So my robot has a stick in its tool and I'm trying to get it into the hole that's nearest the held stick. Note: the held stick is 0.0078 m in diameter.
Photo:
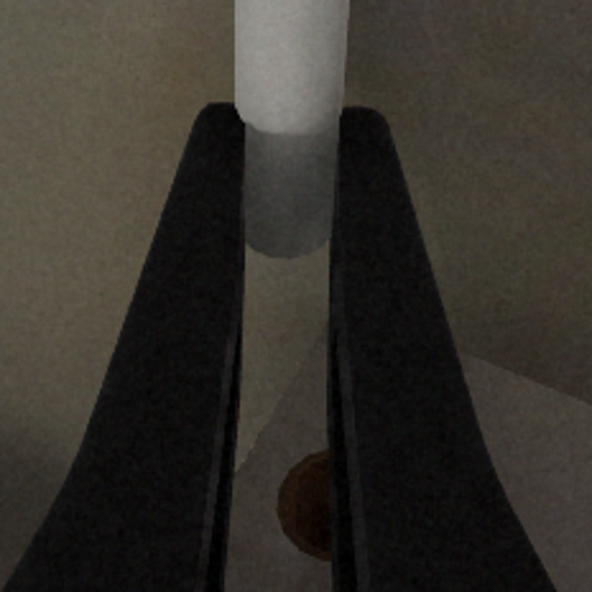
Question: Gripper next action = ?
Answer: Shift the stick 5.5 mm right and 3.1 mm to the near side. Then guide it straight in.
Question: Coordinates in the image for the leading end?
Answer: (285, 224)
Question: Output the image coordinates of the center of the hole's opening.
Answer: (338, 503)
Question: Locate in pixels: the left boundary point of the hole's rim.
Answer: (286, 503)
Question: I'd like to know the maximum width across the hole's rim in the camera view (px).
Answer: 104 px
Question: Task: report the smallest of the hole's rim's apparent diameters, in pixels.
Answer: 94 px
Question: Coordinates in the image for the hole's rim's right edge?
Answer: (391, 504)
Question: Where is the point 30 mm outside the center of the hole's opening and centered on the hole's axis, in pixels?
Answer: (350, 320)
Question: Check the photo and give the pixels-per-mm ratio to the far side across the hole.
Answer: 9.6
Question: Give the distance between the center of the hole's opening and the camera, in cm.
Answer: 16.0 cm
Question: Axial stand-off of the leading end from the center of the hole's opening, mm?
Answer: 38.5 mm
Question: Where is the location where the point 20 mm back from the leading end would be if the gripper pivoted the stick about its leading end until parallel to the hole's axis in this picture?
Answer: (287, 49)
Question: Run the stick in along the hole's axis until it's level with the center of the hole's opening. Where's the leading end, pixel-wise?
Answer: (282, 473)
